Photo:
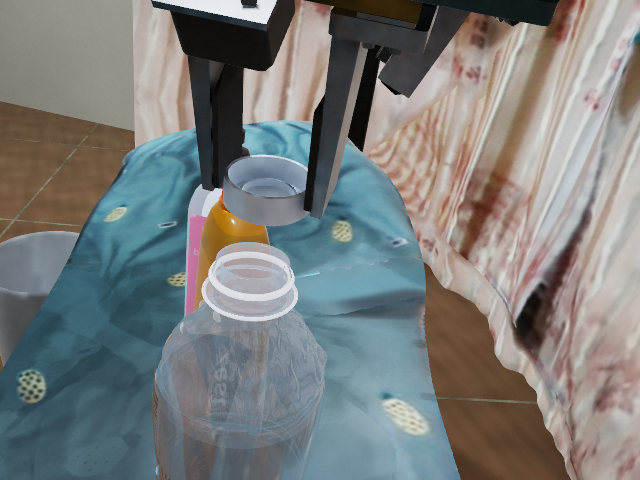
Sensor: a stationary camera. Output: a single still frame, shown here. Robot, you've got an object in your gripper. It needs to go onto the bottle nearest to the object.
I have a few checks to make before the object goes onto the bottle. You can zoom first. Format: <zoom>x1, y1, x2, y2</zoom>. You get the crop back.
<zoom>190, 110, 370, 290</zoom>
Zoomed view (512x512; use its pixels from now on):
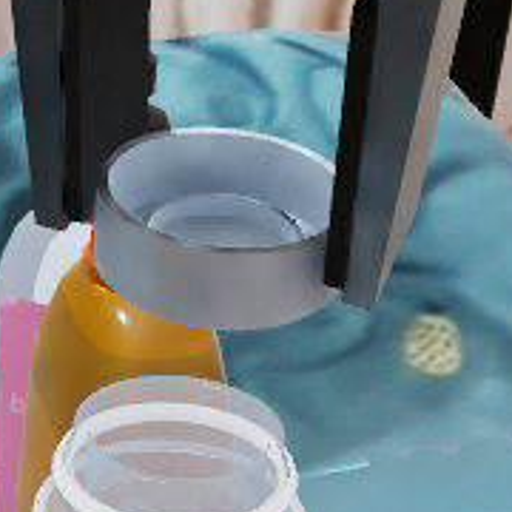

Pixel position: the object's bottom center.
[219, 264]

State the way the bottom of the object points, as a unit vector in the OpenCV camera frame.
[-0.13, 0.82, 0.56]

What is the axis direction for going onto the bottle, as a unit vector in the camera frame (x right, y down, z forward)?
[-0.14, 0.87, 0.47]

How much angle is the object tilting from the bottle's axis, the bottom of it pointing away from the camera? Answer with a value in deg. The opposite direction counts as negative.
6

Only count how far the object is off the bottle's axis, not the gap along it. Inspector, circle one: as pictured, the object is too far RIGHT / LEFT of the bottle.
Right

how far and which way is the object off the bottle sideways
3 mm right

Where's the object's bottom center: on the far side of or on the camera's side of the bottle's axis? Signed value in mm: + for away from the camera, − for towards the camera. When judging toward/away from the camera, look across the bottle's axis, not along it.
2

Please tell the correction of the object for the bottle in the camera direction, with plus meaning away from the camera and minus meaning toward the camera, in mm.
-2 mm
